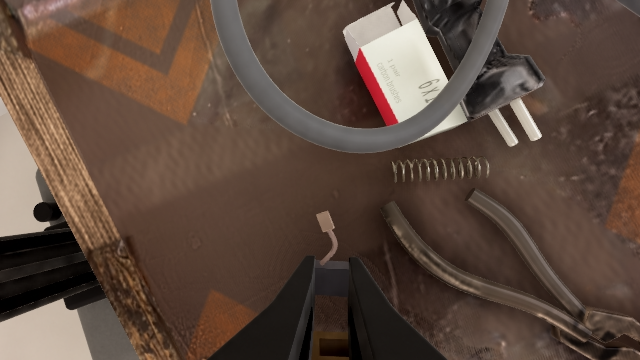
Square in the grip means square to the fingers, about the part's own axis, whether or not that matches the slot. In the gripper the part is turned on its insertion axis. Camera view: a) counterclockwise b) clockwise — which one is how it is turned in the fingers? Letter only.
b
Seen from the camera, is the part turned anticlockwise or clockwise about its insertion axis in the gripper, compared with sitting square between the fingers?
Clockwise
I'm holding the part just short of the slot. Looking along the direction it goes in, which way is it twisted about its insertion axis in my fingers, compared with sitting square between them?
Clockwise
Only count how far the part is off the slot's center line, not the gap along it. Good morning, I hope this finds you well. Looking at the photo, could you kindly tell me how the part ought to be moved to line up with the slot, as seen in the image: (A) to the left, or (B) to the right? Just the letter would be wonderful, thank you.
B
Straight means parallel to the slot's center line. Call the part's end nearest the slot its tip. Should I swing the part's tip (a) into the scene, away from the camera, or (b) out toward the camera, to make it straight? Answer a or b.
a
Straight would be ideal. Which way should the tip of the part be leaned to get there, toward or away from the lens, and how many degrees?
Away from the lens, 4°
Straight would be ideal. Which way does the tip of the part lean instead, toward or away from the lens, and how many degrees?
Toward the lens, 4°
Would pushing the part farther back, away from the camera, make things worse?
Yes
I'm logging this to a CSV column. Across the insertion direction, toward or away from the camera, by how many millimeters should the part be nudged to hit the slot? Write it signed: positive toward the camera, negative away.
1.7
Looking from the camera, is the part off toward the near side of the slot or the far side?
Far side
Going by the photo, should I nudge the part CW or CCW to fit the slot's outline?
Nudge it 5° CCW.
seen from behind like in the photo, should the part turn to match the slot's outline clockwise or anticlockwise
anticlockwise
